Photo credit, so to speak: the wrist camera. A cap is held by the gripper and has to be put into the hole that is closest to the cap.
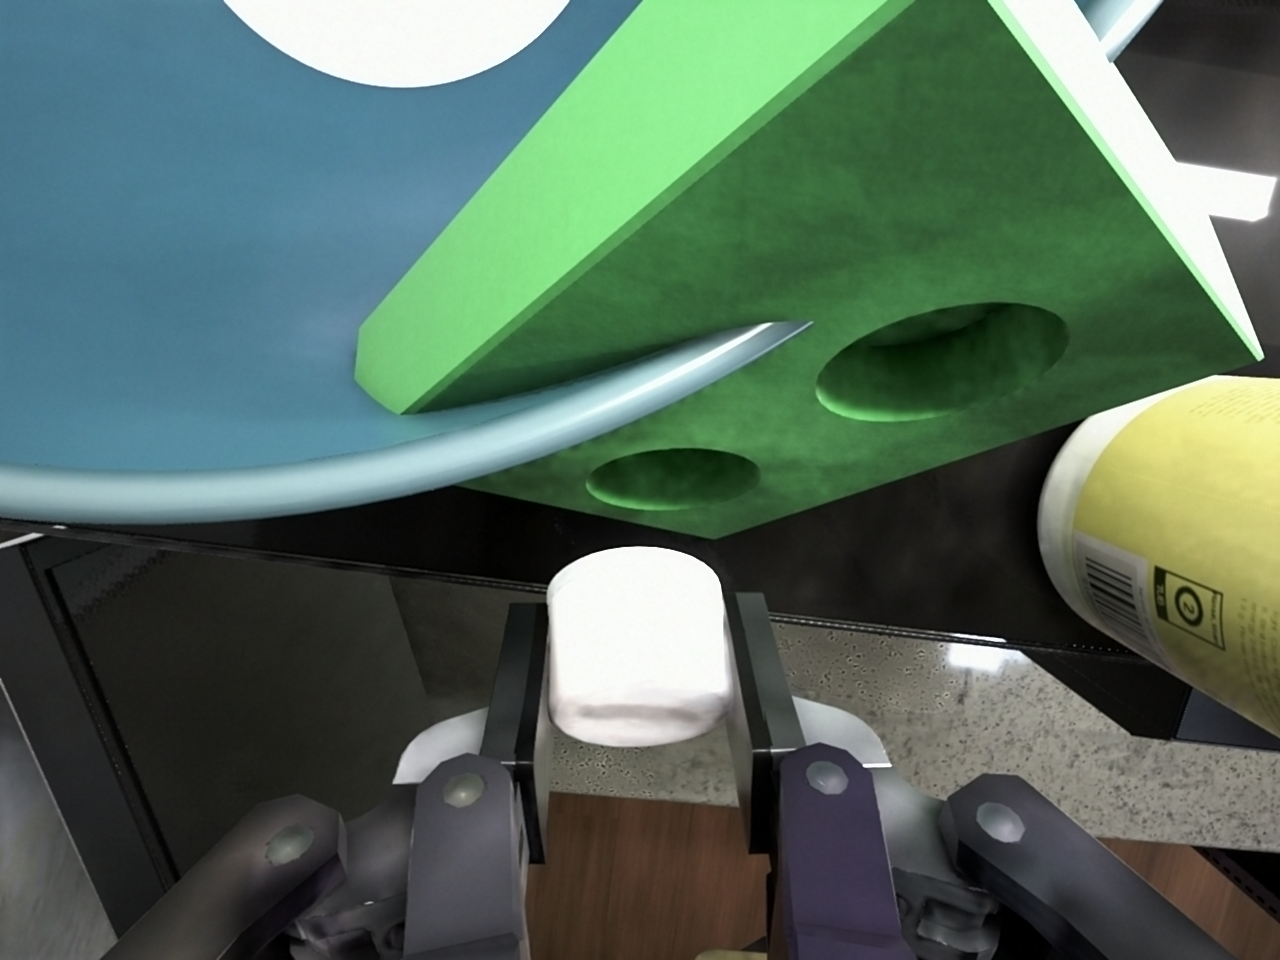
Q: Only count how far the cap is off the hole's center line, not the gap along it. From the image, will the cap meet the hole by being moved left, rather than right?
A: No
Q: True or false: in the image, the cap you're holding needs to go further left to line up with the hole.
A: False
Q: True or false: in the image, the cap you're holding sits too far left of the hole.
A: True
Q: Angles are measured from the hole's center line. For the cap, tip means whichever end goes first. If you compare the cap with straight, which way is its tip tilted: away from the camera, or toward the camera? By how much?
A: Away from the camera, 17.9 degrees
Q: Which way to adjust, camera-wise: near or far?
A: Near.
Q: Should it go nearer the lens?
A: Yes
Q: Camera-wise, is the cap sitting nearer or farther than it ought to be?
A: farther
